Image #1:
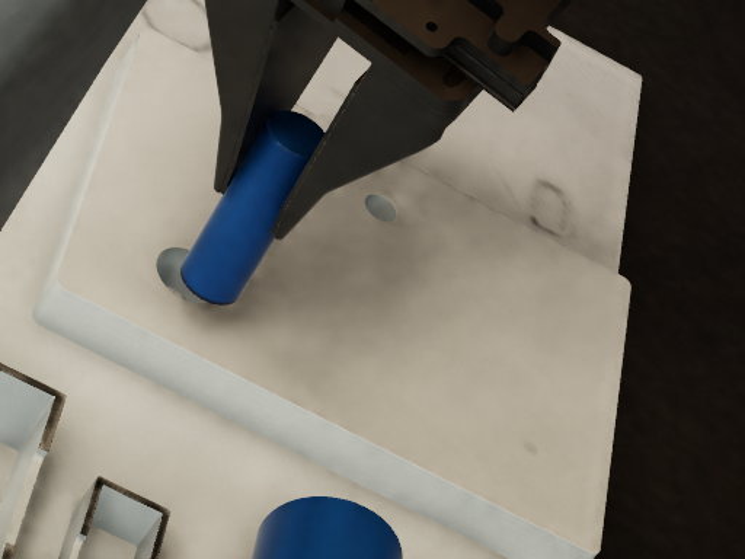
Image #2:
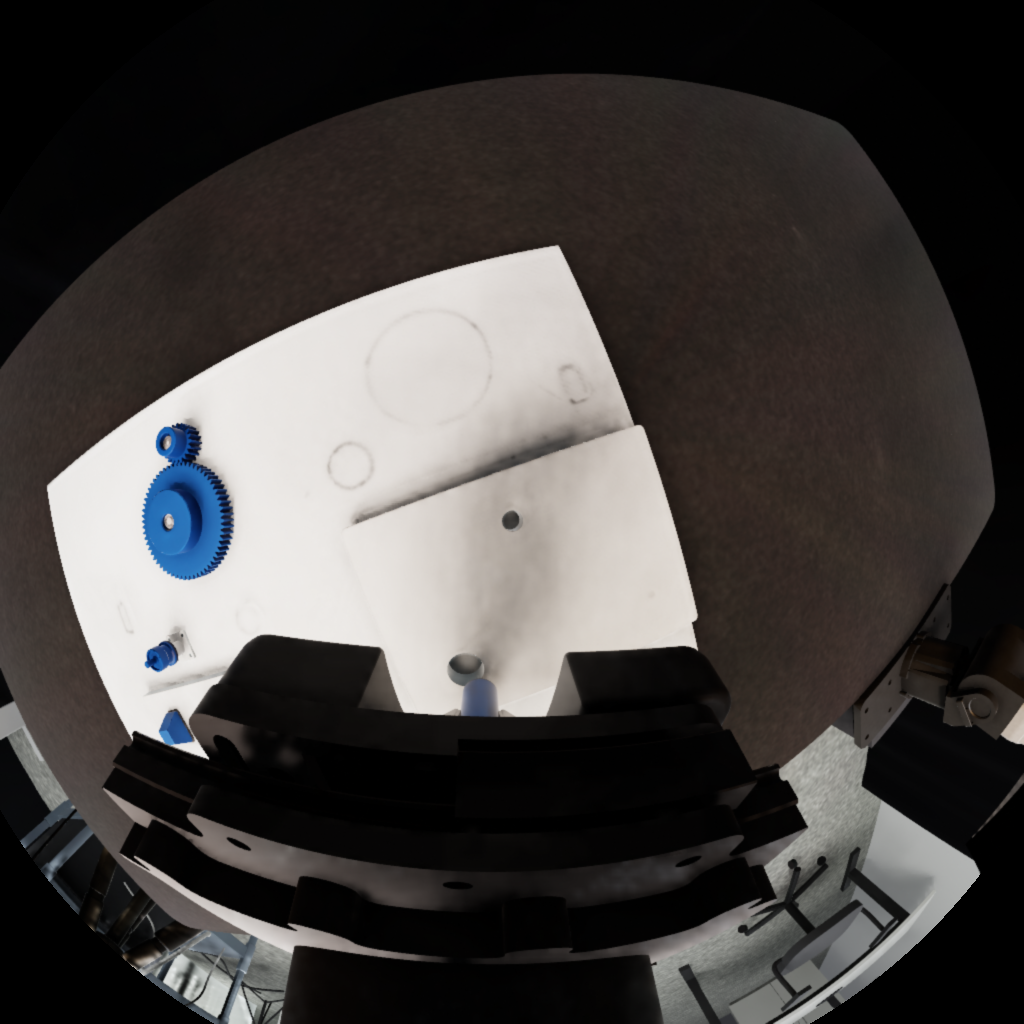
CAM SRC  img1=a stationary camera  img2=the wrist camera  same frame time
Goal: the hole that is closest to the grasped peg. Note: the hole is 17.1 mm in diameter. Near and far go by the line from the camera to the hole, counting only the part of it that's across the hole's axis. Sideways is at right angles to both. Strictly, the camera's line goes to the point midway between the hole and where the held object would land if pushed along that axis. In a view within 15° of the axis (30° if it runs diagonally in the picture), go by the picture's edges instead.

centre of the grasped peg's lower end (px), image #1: [209, 281]
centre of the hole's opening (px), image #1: [189, 274]
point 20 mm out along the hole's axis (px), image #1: [225, 222]
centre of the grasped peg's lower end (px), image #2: [480, 693]
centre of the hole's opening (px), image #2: [465, 669]
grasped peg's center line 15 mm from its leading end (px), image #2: [479, 708]
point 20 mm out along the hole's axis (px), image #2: [466, 688]
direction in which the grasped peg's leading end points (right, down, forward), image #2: [-0.06, 0.00, 1.00]
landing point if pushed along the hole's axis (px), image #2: [479, 684]
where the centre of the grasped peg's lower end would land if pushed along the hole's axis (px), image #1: [192, 306]
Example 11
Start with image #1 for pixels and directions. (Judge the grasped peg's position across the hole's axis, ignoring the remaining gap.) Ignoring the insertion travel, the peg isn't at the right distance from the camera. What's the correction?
Move it farther from the camera.
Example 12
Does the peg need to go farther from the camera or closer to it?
Farther from the camera, by 8.7 mm.
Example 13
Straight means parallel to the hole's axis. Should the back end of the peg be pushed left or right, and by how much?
Right, 3°
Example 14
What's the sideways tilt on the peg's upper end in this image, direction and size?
Left, 3°
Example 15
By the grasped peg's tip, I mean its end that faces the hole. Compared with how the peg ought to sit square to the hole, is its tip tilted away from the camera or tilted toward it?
Toward it
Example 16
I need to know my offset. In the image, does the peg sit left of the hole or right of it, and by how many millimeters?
Right of it, 5.1 mm
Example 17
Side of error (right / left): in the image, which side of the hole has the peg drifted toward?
Right
